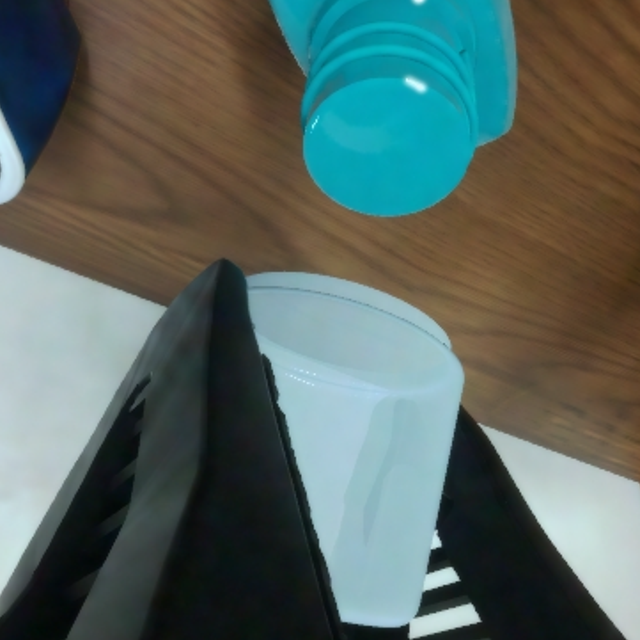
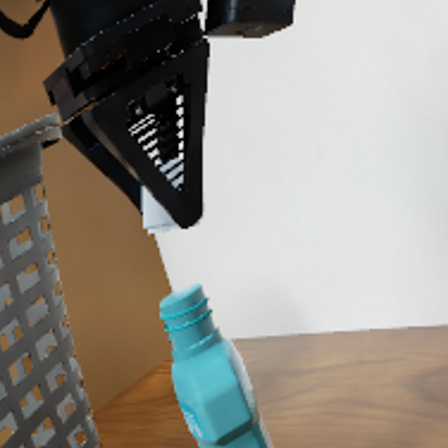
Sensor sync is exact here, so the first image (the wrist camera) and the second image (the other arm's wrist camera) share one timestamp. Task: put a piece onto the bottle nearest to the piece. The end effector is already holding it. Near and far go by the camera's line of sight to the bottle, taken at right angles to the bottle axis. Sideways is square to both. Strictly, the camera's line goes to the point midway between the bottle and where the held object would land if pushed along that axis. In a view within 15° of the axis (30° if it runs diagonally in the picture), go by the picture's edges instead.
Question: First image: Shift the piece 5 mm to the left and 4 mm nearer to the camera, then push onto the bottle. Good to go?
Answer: Not yet. That move goes the wrong way. Tilt the piece's back end 8.9 degrees to the right and 11.9 degrees nearer to the camera, pivoting on its leading end. Shift the piece 5 mm to the right and 4 mm nearer to the camera. Then guide it straight on.
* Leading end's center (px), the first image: (338, 330)
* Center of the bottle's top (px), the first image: (385, 159)
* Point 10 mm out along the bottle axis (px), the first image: (382, 204)
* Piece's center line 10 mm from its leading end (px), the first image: (319, 401)
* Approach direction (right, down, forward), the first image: [0.07, -0.82, 0.56]
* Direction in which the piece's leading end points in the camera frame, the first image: [0.23, -0.90, 0.38]
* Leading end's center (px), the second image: (173, 229)
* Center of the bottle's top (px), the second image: (180, 292)
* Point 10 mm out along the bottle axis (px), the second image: (174, 273)
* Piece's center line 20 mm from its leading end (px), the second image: (171, 187)
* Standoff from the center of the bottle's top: 30 mm
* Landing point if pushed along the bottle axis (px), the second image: (190, 287)
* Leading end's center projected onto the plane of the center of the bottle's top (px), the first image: (353, 179)
